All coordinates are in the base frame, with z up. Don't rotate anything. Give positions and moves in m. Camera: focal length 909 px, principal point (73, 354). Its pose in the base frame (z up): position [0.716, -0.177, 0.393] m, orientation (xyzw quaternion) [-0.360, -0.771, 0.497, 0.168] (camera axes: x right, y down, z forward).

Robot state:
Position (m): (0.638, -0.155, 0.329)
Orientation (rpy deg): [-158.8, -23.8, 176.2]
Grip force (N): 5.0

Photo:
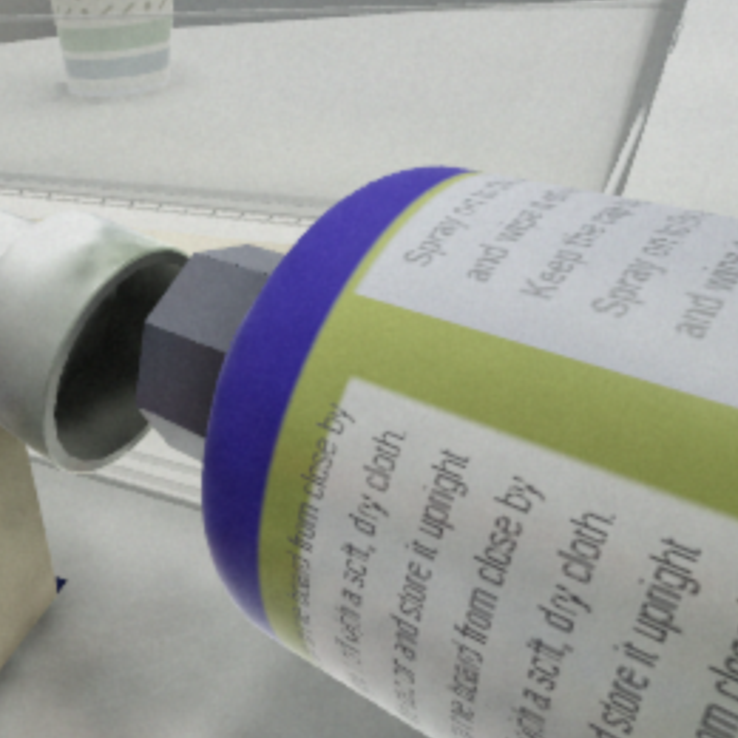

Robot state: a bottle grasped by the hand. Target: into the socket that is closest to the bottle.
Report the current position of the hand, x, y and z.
(0.638, -0.155, 0.329)
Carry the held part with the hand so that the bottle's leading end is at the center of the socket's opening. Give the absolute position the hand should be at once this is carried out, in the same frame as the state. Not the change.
(0.642, -0.164, 0.326)
